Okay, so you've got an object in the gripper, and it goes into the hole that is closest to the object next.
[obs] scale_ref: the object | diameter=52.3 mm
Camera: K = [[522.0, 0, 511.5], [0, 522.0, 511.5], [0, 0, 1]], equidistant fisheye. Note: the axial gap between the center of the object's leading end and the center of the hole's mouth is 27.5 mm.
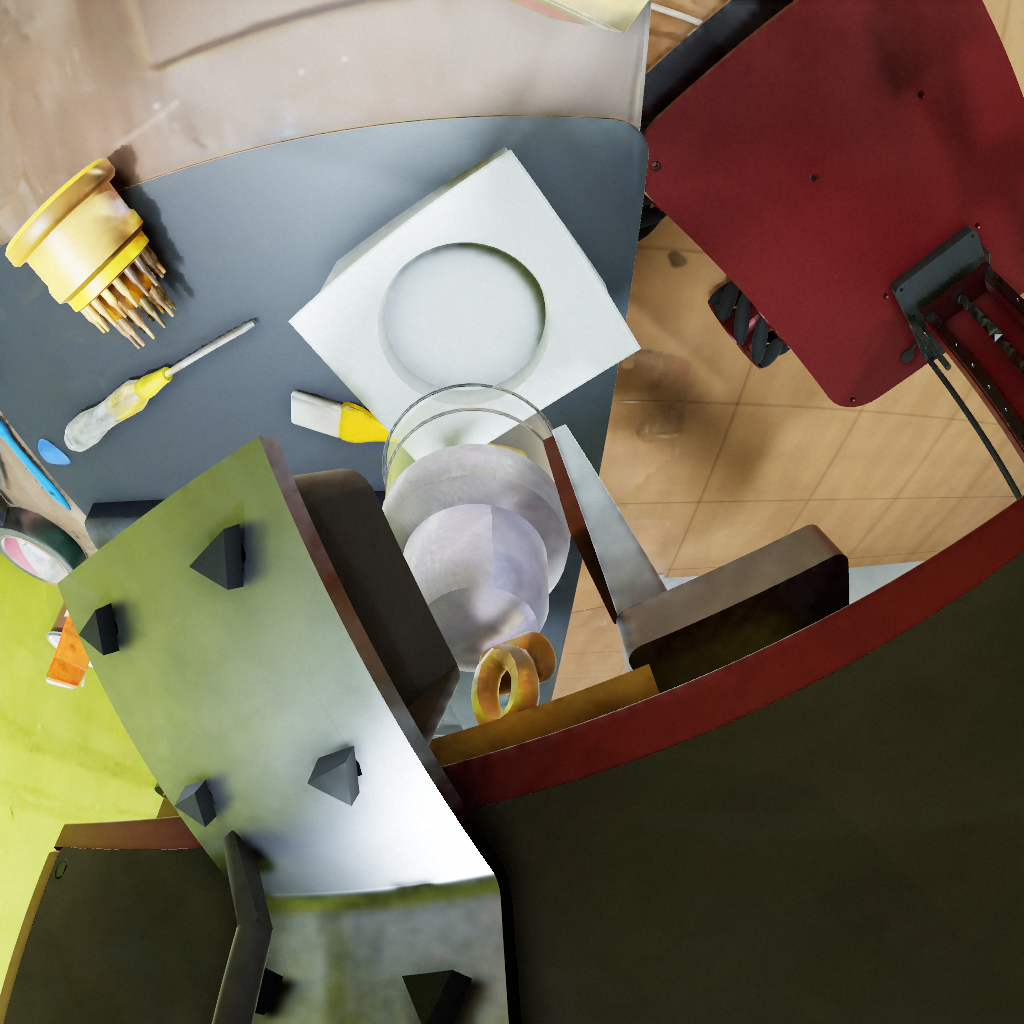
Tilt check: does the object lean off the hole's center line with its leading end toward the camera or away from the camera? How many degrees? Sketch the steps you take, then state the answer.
If it were straight, the object would be seen about 31° from end-on
It's seen about 27° from end-on
Its back end leans 31 - 27 = 4° toward the camera, so its leading end points away from the camera
Answer: away, 4°
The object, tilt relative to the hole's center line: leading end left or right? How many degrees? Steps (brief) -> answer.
Leading end at (472, 467)
50 mm back along its center line: (475, 576)
If it were straight, that would be at (470, 589)
The difference has a component of 4.3 px right
At about 4.7 px/mm, that's 4.3 / 4.7 = 0.9 mm
Its back end leans asin(0.9 / 50) = 1° that way, so its leading end points left
Answer: left, 1°
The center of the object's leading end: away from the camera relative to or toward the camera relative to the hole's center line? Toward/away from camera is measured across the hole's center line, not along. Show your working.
Leading end at (472, 467), hole at (463, 327)
Gap along the axis ≈ 27.5 mm
Pushed straight in, it lands at (472, 425)
Its miss has a component of 97.7 px away from the camera
Scale that way ≈ 2.87 px/mm
Offset = 97.7 / 2.87 = 34.0 mm
Answer: away
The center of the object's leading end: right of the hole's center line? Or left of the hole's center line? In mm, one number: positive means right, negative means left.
4.7
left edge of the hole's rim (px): (377, 324)
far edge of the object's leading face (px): (468, 541)
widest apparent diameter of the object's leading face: 178 px
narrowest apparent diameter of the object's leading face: 158 px
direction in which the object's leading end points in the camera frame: [-0.08, -0.53, 0.85]
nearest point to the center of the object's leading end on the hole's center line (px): (460, 355)
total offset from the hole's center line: 34.3 mm
